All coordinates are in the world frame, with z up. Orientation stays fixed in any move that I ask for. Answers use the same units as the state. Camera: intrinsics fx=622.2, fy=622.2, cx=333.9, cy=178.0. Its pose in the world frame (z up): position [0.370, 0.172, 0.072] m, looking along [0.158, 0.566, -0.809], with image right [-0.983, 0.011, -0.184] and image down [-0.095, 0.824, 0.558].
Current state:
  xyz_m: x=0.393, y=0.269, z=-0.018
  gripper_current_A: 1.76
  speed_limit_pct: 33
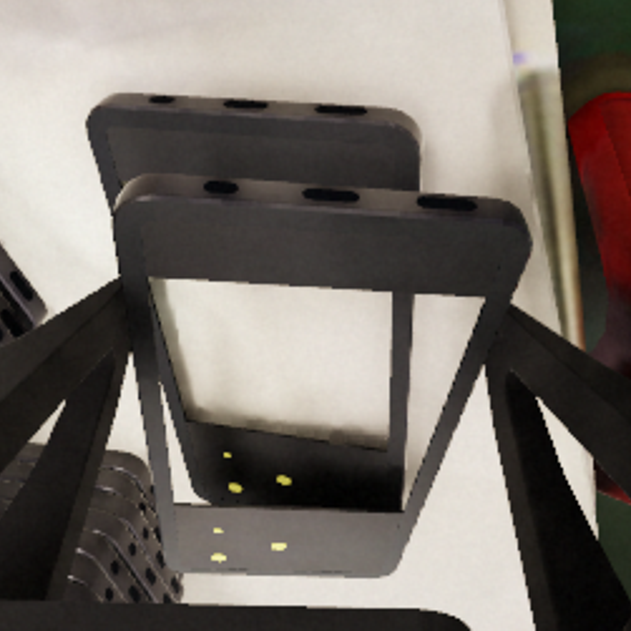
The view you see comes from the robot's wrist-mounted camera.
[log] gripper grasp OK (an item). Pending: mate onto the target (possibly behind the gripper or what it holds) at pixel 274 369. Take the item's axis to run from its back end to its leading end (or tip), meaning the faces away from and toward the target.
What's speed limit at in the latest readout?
33%
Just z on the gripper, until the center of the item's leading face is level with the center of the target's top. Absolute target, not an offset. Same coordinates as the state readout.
x=0.393, y=0.269, z=-0.034
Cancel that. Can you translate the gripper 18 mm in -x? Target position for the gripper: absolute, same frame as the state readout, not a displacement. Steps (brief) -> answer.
Now at x=0.393, y=0.269, z=-0.018
Move by x=-0.018, y=0.000, z=0.000
x: 0.393 - 0.018 = 0.375
y: 0.269 + 0.000 = 0.269
z: -0.018 + 0.000 = -0.018
Answer: x=0.375, y=0.269, z=-0.018
